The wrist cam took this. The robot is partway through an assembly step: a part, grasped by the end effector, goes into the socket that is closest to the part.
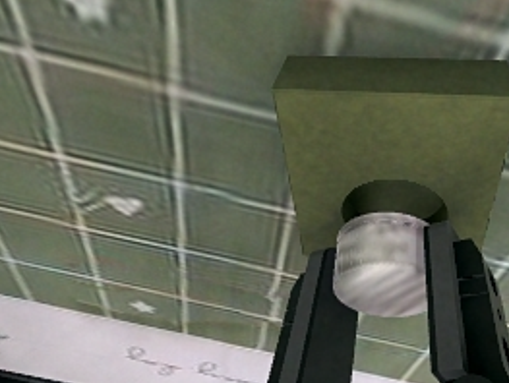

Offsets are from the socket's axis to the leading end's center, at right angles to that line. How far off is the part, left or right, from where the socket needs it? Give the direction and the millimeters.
1.6 mm left

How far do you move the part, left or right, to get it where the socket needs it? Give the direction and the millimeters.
1.6 mm right

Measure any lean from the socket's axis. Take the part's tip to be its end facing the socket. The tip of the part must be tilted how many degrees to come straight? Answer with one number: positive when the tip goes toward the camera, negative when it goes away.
-3°
